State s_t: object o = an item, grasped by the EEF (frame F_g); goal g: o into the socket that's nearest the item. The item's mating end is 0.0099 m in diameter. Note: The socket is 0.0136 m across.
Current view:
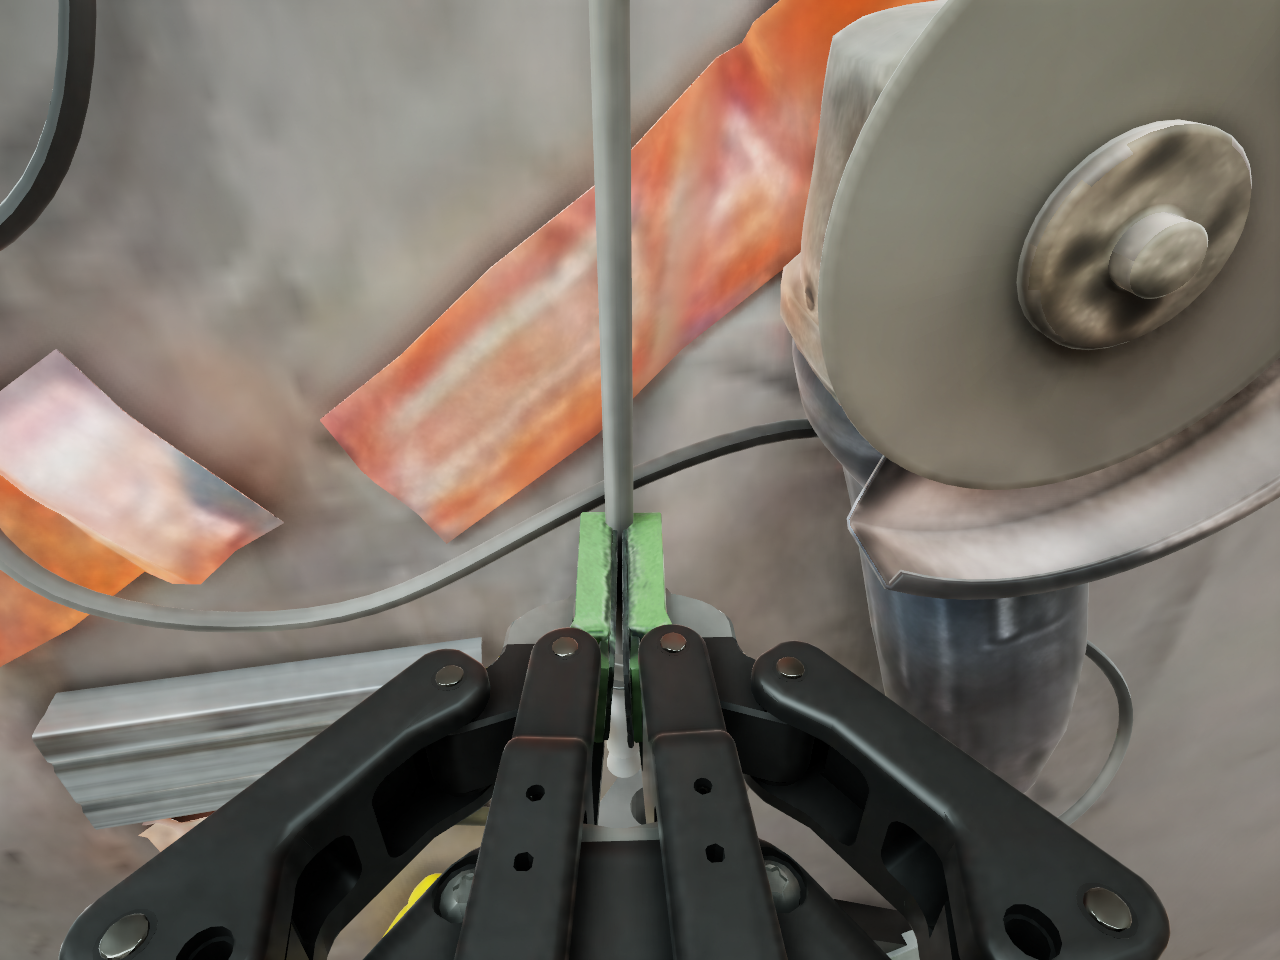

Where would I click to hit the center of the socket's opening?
(653, 806)

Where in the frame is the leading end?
(624, 766)

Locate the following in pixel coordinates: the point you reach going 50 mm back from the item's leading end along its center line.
(621, 638)

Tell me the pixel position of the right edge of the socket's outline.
(676, 806)

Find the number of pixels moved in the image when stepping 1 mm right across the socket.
3.4

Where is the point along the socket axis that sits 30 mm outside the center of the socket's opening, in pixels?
(654, 740)

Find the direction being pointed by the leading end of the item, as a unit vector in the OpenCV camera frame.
[0.00, 0.85, 0.53]

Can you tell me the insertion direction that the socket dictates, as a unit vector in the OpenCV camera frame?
[0.00, 0.85, 0.53]

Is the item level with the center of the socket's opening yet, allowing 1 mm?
no

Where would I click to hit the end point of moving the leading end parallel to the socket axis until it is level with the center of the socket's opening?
(624, 800)

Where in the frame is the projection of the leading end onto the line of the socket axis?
(654, 771)

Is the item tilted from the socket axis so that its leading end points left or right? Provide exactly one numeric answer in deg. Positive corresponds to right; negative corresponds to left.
0.2

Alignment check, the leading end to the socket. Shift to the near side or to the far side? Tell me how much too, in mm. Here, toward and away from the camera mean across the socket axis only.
near side, 1.7 mm

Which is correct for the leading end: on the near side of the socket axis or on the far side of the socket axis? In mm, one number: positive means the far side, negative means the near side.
1.7

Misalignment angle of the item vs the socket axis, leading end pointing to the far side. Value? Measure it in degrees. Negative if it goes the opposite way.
-0.3

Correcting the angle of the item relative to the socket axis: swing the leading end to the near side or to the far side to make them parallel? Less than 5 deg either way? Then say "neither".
neither

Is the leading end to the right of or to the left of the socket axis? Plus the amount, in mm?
left, 8.5 mm

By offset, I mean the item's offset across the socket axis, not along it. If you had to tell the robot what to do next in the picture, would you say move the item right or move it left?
I'd say move it right.
